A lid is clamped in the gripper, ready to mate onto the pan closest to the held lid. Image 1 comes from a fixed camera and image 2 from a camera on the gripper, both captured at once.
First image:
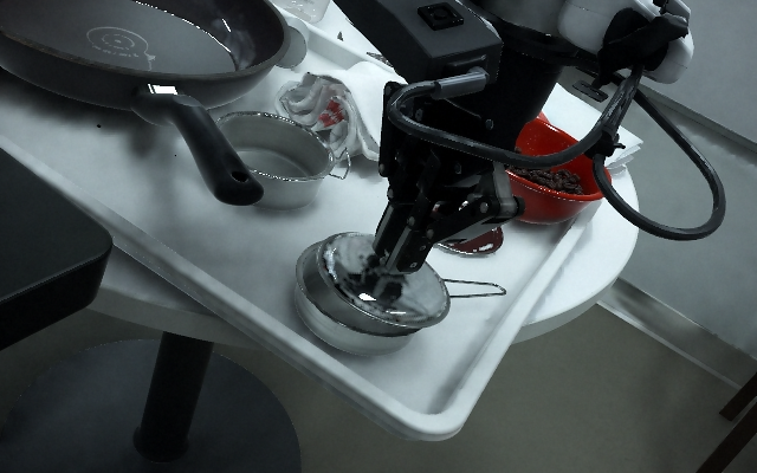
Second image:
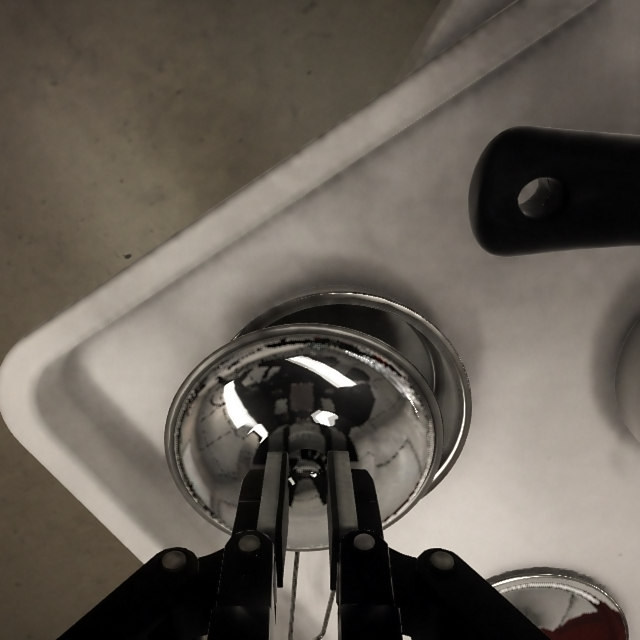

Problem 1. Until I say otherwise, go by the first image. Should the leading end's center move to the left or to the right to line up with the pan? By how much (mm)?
Left, 9.1 mm
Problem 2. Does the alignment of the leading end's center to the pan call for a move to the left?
Yes
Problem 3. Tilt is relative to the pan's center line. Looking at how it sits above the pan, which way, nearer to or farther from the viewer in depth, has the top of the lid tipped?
Away from the viewer
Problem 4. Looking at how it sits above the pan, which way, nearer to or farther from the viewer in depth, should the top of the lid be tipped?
Toward the viewer
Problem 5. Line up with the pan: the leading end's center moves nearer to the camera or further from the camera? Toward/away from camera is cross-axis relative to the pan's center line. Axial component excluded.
Further
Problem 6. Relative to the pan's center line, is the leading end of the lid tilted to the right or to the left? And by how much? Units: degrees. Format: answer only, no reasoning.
Left, 3°
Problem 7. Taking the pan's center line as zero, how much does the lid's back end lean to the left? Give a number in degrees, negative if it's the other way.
-3
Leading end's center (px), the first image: (383, 279)
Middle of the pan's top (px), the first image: (366, 284)
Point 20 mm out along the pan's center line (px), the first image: (376, 261)
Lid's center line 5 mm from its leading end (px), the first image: (386, 273)
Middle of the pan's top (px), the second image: (338, 418)
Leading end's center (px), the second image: (305, 445)
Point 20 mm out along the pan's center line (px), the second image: (341, 449)
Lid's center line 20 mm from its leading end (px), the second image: (306, 485)
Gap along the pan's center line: 15.6 mm
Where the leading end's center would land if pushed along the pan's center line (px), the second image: (305, 422)
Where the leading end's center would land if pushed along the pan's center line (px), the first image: (376, 296)
